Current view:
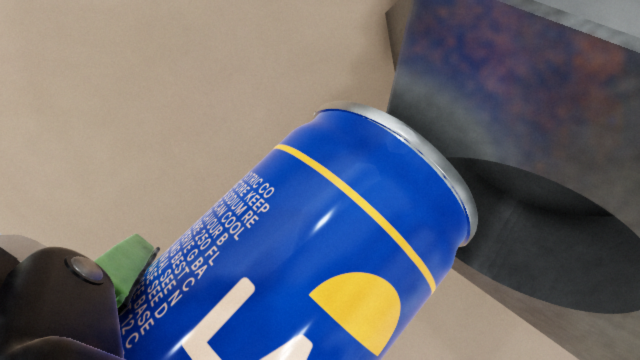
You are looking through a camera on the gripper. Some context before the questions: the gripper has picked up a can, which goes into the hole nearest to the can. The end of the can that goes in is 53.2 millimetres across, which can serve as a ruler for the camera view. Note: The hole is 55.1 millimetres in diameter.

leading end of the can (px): (390, 171)
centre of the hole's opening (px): (499, 237)
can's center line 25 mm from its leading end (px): (330, 238)
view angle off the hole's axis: 62 deg
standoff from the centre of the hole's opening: 2 mm
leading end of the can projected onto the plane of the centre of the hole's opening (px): (394, 165)

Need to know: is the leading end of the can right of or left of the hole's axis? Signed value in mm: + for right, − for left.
-32

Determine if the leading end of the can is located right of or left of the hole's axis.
left

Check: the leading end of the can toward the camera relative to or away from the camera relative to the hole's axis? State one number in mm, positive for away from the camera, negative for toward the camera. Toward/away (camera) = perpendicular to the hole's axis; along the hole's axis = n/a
-4

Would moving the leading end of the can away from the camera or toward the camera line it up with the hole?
away

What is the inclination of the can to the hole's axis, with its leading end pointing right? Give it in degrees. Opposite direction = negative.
4

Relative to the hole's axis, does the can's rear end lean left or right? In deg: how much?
4 deg left

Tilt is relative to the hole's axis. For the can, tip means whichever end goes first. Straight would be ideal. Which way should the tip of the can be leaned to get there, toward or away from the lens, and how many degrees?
Away from the lens, 5°

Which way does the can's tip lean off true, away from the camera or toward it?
Toward
